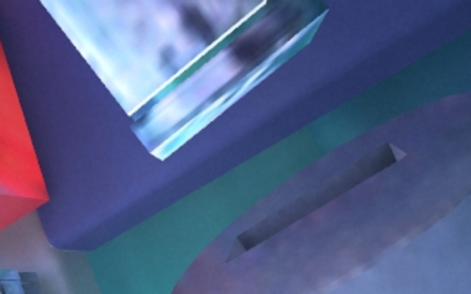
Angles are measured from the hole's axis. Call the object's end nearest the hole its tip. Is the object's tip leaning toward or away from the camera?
It's leaning toward the camera.
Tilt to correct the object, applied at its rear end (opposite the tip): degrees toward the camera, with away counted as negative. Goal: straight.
6°
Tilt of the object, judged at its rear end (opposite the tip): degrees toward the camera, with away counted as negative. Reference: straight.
-6°
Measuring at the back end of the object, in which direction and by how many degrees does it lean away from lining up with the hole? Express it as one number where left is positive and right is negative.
+2°
